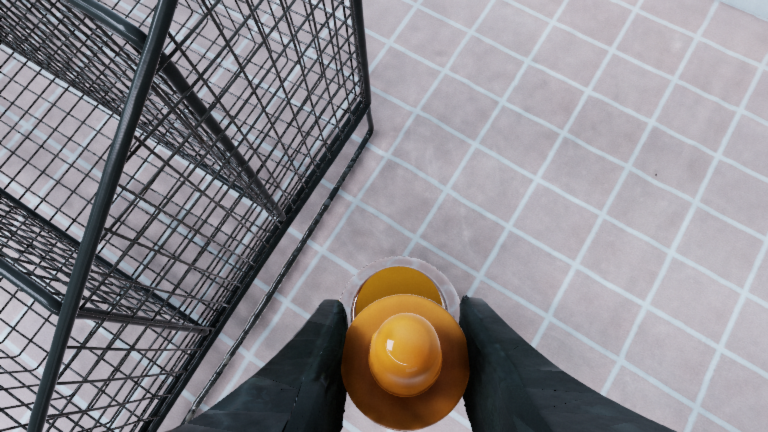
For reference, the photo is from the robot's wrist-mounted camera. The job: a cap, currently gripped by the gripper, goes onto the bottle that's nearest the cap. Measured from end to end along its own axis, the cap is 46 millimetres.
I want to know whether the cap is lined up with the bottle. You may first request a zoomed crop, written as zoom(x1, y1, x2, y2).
zoom(250, 182, 500, 432)
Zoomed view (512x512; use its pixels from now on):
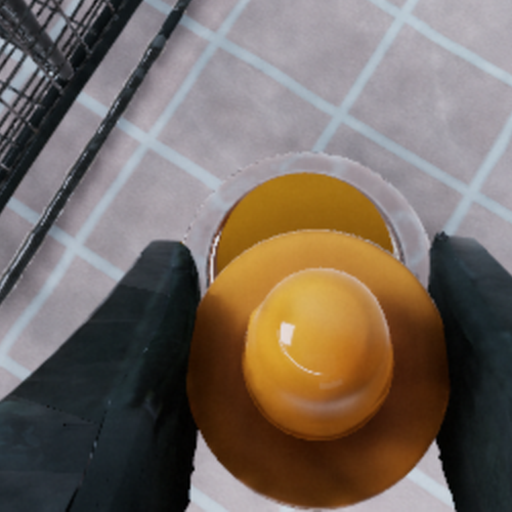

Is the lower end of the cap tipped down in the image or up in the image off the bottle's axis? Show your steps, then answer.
Lower end at (315, 375)
30 mm back along its center line: (317, 350)
If it were straight, that would be at (317, 392)
The difference has a component of 42.1 px up in the image
At about 10.6 px/mm, that's 42.1 / 10.6 = 4.0 mm
Its rear end leans asin(4.0 / 30) = 8° that way, so its lower end points down in the image
So: down

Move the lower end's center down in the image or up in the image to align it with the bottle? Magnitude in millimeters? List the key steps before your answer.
Lower end at (315, 375), bottle at (305, 261)
Gap along the axis ≈ 7.2 mm
Pushed straight on, it lands at (314, 372)
Its miss has a component of 111.4 px down in the image
Scale that way ≈ 7.38 px/mm
Offset = 111.4 / 7.38 = 15.1 mm
So: up, 15.1 mm
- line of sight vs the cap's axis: 5°
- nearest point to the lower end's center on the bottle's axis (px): (304, 257)
